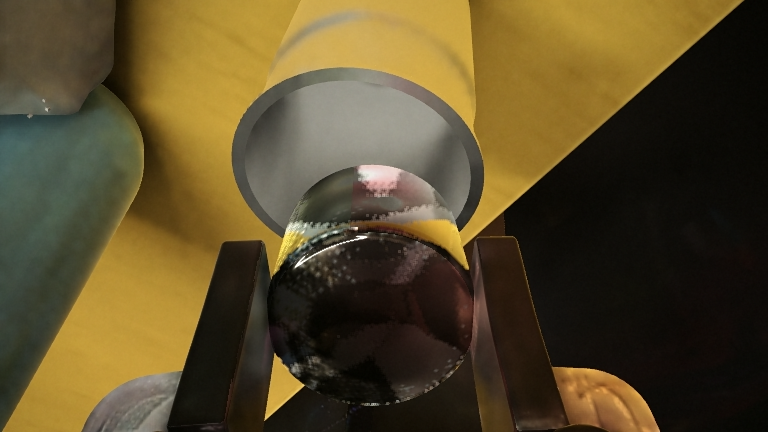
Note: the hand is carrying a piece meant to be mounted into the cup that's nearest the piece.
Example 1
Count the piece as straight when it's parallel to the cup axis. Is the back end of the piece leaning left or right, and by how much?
Right, 3°
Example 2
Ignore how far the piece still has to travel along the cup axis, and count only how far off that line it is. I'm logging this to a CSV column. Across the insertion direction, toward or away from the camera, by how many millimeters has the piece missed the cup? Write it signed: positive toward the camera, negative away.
-4.8
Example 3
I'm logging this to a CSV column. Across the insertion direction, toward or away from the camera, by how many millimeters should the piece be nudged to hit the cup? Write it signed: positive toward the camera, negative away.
4.8
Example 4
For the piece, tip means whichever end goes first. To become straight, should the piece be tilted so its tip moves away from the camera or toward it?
It should be tilted so its tip moves toward the camera.
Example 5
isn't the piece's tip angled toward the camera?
no
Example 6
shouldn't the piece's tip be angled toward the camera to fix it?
yes
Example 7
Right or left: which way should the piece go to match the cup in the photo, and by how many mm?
Left, 5.7 mm
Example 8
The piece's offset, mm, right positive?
5.7 mm
